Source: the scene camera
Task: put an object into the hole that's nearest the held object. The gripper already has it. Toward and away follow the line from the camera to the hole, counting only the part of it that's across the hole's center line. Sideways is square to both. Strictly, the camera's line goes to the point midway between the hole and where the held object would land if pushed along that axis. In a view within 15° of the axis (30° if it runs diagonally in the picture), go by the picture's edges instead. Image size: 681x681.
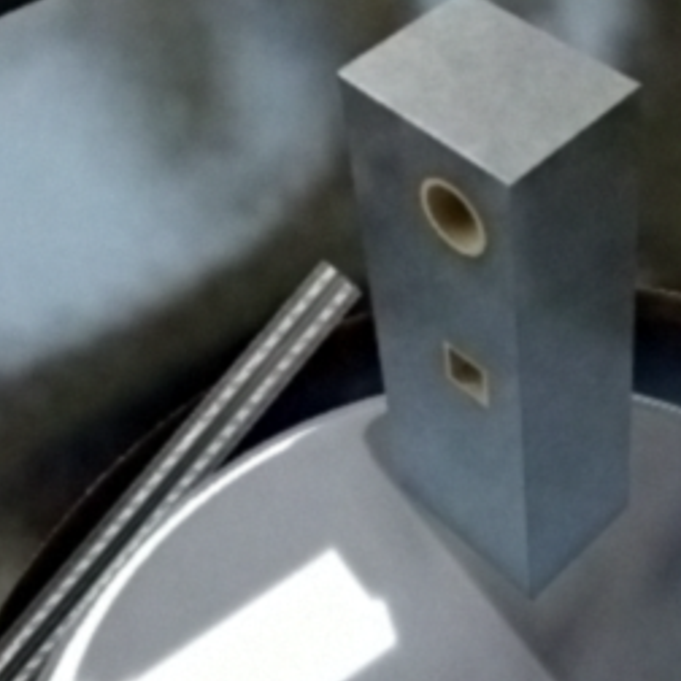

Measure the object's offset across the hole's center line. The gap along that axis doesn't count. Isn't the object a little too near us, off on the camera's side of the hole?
No
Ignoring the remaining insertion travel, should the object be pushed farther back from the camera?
No.
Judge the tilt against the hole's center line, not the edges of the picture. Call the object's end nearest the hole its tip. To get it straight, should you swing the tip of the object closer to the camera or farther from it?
farther
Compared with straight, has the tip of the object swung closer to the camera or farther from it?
closer
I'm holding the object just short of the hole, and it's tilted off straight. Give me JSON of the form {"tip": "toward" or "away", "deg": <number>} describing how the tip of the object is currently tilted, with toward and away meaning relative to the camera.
{"tip": "toward", "deg": 18}
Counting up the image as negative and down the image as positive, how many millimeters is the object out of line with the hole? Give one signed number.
-2.9 mm
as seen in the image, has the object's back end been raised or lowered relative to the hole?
it's been lowered.
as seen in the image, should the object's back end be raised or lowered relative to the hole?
it should be raised.
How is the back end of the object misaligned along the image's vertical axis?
Tilted down
